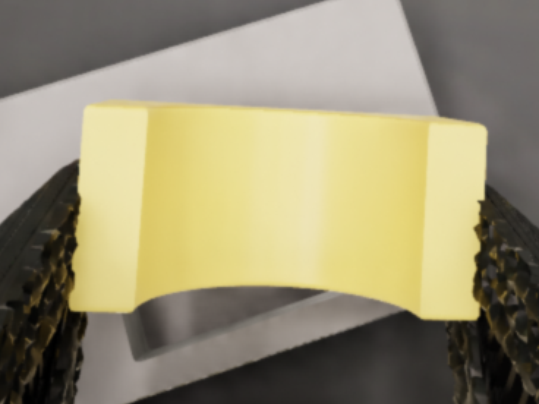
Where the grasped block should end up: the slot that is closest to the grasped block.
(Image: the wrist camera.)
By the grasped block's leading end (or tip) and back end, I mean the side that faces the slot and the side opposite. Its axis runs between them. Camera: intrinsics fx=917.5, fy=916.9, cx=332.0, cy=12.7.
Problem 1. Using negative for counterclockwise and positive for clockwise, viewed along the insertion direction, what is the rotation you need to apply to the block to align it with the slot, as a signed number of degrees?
-20°

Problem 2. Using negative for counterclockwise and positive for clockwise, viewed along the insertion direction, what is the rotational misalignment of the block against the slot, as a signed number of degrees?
+20°

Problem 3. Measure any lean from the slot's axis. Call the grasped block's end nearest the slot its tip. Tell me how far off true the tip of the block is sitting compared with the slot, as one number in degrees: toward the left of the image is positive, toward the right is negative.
6°

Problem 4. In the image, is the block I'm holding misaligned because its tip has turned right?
No

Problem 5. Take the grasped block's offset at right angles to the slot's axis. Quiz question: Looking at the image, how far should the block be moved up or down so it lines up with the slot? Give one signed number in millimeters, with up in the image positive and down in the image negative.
-8.6 mm

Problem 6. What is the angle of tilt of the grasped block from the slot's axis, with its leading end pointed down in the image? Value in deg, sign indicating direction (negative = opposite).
-8

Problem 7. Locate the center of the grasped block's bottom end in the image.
(272, 191)

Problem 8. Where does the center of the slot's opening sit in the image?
(261, 239)

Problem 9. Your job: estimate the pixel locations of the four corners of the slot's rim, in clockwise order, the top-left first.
(95, 212), (380, 122), (427, 266), (134, 363)

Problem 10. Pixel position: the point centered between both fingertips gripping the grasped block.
(276, 190)

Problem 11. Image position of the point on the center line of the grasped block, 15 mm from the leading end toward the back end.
(278, 203)

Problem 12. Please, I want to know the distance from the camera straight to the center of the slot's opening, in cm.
18.4 cm

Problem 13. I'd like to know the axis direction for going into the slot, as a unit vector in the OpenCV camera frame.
[-0.03, 0.22, 0.98]

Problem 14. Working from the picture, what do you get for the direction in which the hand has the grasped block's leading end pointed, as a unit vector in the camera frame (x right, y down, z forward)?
[-0.13, 0.07, 0.99]

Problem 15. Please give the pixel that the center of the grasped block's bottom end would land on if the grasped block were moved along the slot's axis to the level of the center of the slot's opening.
(276, 194)

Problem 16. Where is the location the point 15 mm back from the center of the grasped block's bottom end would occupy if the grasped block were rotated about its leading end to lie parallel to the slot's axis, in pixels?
(268, 188)

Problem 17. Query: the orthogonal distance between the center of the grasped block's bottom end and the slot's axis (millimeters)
9.0
